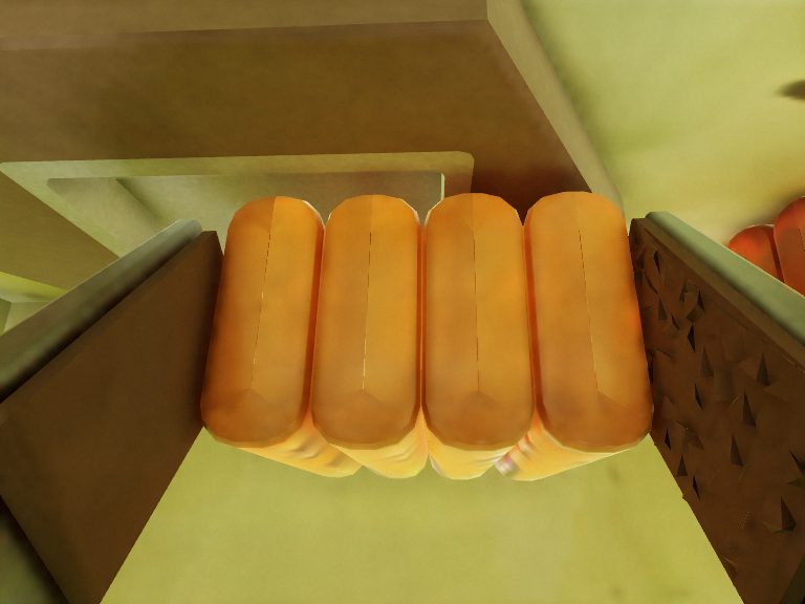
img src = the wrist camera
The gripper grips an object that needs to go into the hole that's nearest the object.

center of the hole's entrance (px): [293, 262]
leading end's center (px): [426, 278]
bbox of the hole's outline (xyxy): [37, 169, 444, 312]
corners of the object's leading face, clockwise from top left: [242, 192], [609, 186], [534, 328], [325, 328]
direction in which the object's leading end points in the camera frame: [0.02, -0.93, 0.37]
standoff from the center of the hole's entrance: 6 mm
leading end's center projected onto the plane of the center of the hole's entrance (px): [426, 253]

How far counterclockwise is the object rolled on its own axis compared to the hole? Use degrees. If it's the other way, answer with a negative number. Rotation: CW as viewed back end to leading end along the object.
1

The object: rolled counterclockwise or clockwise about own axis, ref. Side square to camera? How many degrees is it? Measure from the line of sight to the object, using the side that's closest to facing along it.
counterclockwise, 1°

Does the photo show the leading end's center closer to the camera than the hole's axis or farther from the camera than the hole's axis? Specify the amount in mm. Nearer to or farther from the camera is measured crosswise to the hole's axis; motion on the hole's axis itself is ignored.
closer, 8 mm

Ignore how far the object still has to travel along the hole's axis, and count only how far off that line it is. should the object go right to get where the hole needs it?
no

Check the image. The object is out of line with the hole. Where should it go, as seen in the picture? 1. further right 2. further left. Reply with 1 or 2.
2

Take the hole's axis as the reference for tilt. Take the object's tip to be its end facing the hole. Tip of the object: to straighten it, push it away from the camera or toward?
Toward

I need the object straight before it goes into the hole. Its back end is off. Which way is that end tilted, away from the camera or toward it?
Toward the camera.

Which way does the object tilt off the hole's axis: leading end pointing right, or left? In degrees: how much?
right, 1°
